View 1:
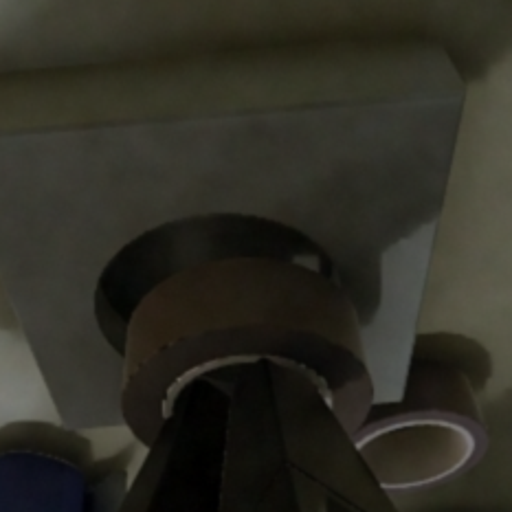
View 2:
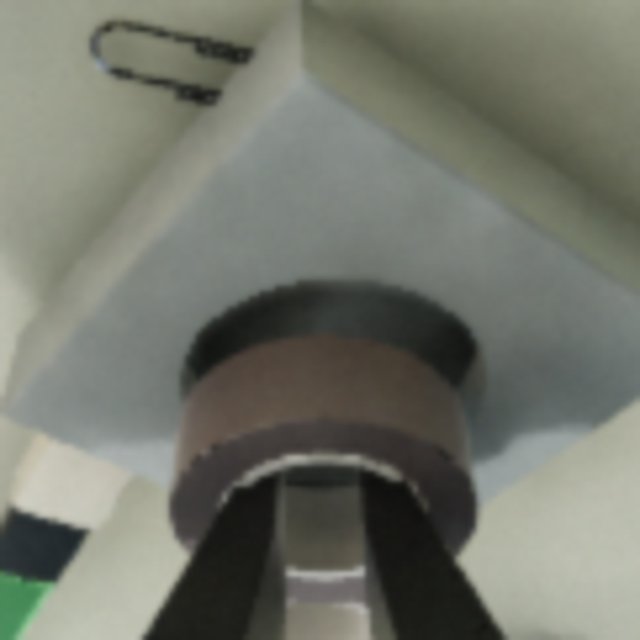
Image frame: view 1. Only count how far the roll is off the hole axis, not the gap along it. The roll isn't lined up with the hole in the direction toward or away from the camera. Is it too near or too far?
Too far
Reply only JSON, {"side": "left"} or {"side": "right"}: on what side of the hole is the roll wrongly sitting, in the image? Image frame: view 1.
{"side": "right"}
